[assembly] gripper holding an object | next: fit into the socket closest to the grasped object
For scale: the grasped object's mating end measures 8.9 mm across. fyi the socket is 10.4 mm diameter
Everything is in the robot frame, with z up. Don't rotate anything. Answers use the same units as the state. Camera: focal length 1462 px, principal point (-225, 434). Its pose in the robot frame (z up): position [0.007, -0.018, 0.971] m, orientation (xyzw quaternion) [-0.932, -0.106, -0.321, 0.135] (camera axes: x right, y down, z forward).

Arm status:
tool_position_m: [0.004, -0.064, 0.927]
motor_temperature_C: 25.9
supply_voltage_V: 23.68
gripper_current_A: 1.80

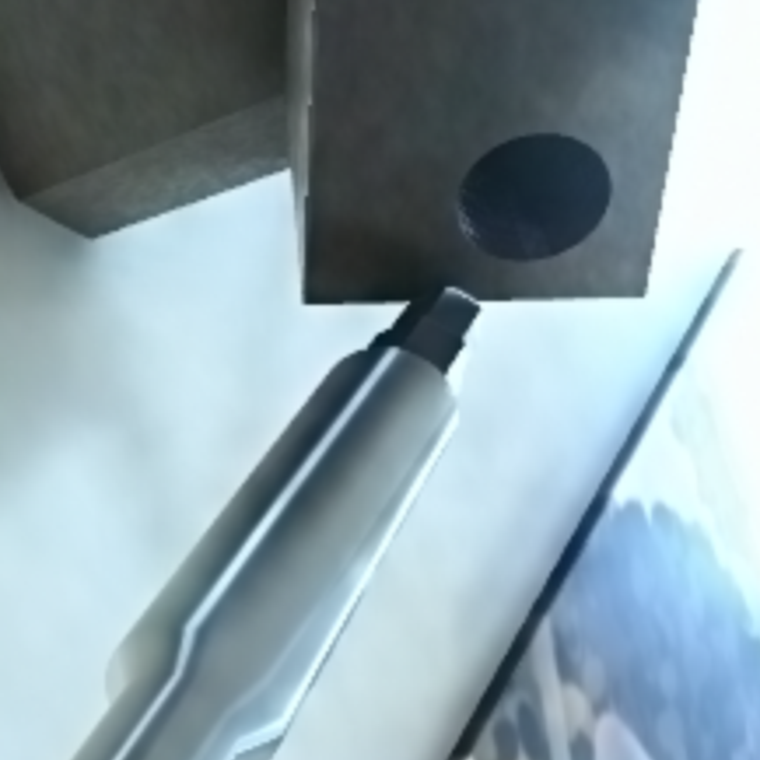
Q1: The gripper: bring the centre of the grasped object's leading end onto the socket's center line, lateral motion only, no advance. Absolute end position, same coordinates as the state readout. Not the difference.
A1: [0.001, -0.059, 0.934]
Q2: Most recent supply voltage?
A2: 23.68 V
